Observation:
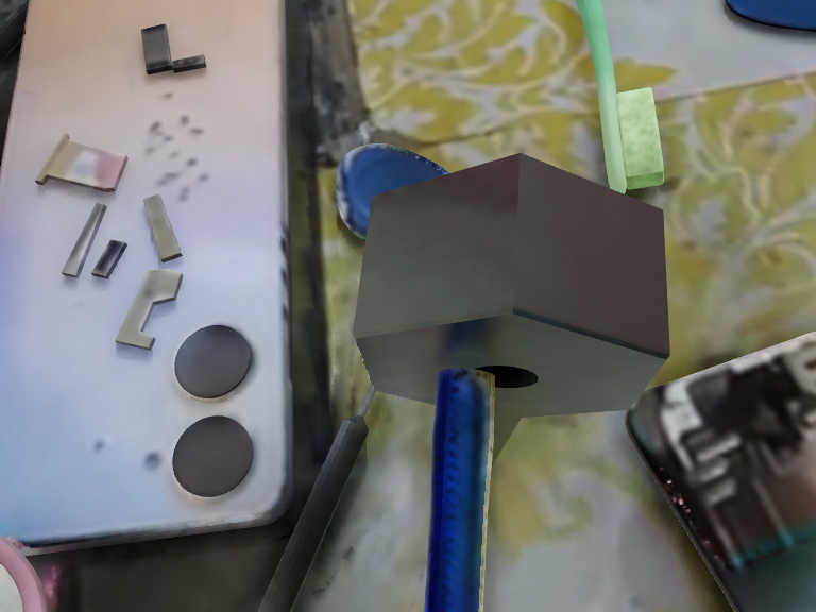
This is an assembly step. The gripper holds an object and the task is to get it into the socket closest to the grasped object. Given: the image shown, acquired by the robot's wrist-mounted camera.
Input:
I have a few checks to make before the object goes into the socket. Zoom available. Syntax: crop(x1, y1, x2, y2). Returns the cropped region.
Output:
crop(360, 300, 660, 600)
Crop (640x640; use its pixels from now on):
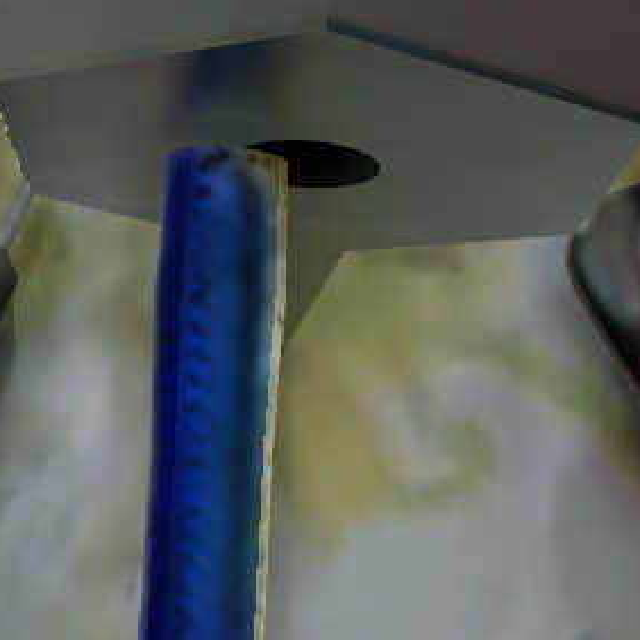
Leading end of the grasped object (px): (227, 161)
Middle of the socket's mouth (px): (305, 165)
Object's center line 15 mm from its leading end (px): (213, 395)
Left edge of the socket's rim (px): (229, 159)
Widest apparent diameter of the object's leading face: 122 px
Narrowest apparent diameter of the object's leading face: 29 px
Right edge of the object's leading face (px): (289, 165)
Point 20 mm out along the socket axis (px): (289, 469)
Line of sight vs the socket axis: 71°
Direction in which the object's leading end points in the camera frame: [0.08, -0.94, 0.33]
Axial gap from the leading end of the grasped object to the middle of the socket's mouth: 1.3 mm
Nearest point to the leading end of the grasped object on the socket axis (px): (304, 184)
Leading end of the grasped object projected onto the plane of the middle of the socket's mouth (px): (228, 142)
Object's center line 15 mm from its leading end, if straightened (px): (210, 392)
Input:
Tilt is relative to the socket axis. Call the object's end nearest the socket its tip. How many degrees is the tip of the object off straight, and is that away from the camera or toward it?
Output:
5°, toward the camera
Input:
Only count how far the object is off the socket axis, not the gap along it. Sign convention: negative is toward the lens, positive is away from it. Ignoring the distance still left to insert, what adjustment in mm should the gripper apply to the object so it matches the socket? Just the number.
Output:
3.6
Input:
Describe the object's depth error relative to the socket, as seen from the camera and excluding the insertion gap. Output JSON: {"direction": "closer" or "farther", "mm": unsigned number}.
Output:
{"direction": "closer", "mm": 3.6}
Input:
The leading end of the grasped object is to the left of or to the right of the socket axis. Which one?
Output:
Left
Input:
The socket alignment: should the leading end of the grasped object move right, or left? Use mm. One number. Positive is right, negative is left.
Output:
5.2
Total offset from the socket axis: 6.3 mm
